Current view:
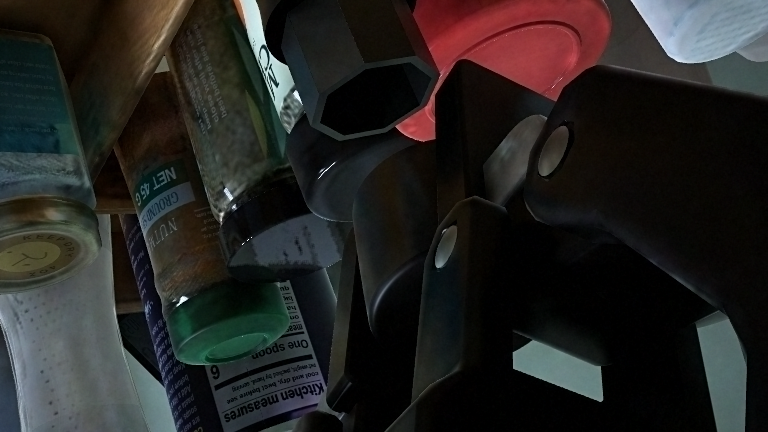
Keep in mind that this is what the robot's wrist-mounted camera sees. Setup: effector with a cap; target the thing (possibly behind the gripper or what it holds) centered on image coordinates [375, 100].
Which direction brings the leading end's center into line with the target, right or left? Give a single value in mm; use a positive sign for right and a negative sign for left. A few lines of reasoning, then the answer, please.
Leading end at (438, 205), target at (375, 100)
Gap along the axis ≈ 19.6 mm
Pushed straight on, it lands at (393, 100)
Its miss has a component of 16.4 px right
Scale that way ≈ 6.4 px/mm
Offset = 16.4 / 6.4 = 2.6 mm
=> -2.6
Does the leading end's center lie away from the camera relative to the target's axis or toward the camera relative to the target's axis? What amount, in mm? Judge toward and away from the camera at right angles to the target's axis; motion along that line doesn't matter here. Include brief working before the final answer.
Leading end at (438, 205), target at (375, 100)
Gap along the axis ≈ 19.6 mm
Pushed straight on, it lands at (393, 100)
Its miss has a component of 6.3 px away from the camera
Scale that way ≈ 3.24 px/mm
Offset = 6.3 / 3.24 = 1.9 mm
=> away, 1.9 mm
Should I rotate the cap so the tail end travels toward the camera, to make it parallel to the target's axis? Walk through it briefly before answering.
If it were straight, the cap would be seen about 67° from end-on
It's seen about 45° from end-on
Its tail end leans 67 - 45 = 22° toward the camera, so its leading end points away from the camera
=> no
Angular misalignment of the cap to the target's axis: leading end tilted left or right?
right
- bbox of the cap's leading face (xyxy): [351, 137, 524, 265]
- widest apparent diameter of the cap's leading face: 176 px
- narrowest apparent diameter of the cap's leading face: 123 px
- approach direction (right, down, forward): [-0.34, -0.85, 0.40]
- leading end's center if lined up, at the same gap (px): (420, 207)
